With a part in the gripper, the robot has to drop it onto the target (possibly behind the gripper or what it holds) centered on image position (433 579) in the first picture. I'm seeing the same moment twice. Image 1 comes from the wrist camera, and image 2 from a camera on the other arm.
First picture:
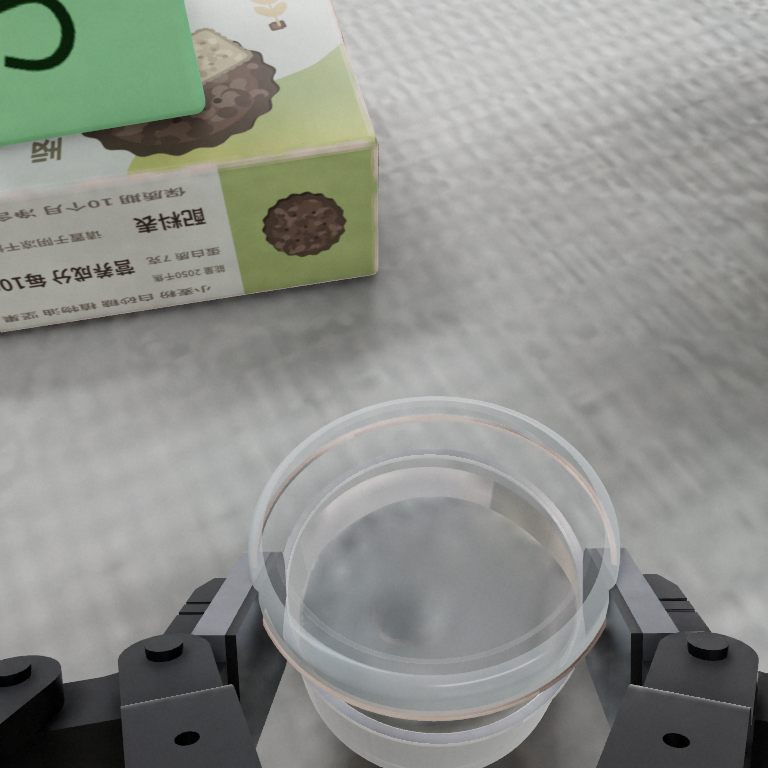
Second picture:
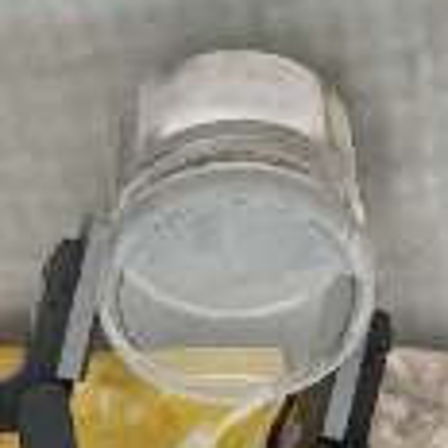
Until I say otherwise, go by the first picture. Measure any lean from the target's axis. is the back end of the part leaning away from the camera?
yes
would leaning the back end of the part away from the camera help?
no
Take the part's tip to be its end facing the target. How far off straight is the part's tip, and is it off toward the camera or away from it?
10.4°, toward the camera
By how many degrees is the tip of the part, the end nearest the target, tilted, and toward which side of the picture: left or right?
3.8° to the right
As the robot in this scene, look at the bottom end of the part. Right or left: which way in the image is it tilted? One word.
right
